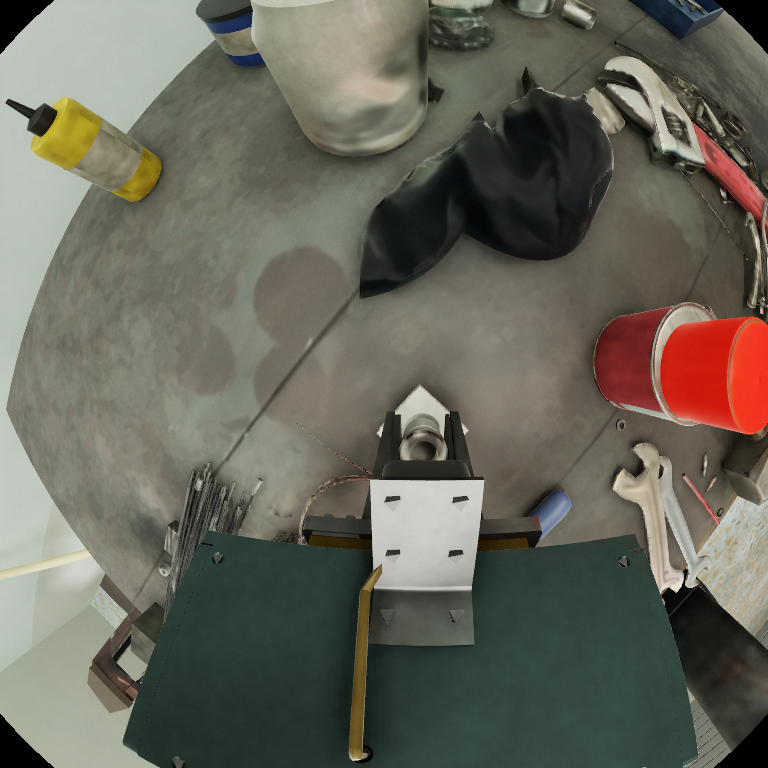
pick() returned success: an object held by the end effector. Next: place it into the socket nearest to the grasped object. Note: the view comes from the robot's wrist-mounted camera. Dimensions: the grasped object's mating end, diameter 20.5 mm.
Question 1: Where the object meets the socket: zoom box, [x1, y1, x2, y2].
[380, 380, 490, 490]
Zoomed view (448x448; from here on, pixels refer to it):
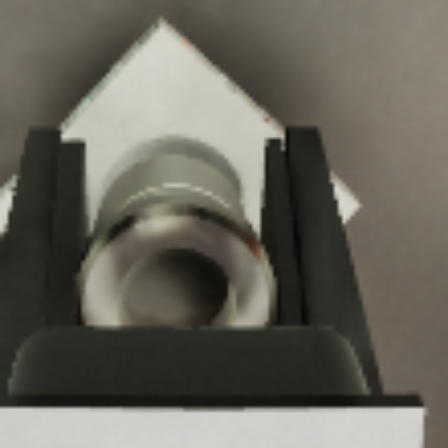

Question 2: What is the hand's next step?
Move the object 3.4 mm down in the image. Then guide it straight in.
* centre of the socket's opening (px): (171, 208)
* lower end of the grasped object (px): (170, 228)
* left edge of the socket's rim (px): (97, 207)
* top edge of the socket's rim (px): (172, 135)
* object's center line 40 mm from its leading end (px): (178, 295)
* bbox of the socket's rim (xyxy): [97, 136, 245, 280]
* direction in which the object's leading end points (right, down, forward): [0.09, -0.03, 1.00]

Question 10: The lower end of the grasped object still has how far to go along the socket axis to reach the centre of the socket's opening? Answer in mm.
Unclear when looking along the axis: about 22 to 45 mm. A side view would help.
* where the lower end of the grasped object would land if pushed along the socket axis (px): (168, 187)
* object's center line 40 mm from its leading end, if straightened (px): (175, 307)
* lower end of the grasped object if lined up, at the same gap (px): (174, 252)
